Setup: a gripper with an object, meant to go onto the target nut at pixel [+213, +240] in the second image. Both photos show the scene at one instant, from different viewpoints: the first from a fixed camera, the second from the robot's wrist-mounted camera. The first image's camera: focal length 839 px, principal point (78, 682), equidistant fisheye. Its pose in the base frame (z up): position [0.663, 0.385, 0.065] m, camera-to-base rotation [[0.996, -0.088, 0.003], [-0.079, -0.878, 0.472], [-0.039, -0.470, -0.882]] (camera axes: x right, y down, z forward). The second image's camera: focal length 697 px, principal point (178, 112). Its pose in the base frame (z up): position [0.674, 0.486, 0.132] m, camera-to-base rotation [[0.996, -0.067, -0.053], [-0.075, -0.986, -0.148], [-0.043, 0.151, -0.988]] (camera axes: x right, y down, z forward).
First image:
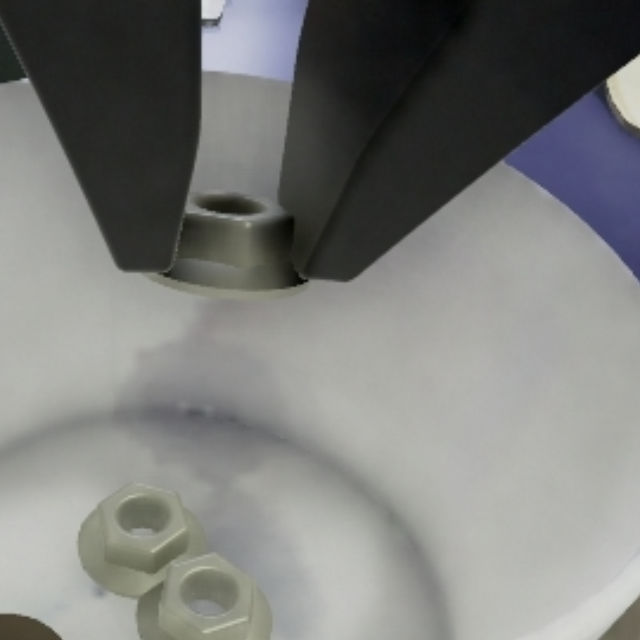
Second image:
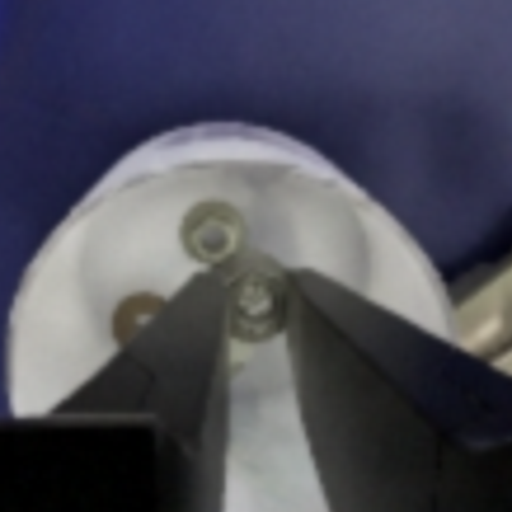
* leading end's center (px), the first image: (224, 268)
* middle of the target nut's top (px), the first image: (143, 514)
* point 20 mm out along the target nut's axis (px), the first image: (148, 366)
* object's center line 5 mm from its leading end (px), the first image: (229, 208)
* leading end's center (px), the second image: (251, 296)
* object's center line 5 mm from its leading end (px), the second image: (255, 301)
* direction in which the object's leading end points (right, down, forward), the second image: [0.01, 0.09, 1.00]
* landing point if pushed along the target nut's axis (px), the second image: (242, 235)
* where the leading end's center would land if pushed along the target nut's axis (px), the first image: (198, 505)
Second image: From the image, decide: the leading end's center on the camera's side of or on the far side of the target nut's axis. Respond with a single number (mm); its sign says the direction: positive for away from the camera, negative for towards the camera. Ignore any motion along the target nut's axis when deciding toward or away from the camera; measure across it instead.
-0.6
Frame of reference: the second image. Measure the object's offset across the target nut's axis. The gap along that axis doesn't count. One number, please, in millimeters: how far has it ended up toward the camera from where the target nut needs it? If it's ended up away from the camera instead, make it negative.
+0.6 mm
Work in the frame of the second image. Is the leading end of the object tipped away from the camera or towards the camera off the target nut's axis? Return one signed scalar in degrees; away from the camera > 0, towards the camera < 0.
+14
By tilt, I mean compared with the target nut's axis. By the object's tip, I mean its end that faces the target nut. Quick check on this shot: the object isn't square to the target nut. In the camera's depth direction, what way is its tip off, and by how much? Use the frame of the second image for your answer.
Away from the camera, 14°
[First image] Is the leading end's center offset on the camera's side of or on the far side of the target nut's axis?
far side
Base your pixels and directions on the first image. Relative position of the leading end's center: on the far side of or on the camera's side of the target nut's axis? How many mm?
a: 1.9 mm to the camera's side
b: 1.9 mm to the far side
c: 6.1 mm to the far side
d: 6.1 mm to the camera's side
b
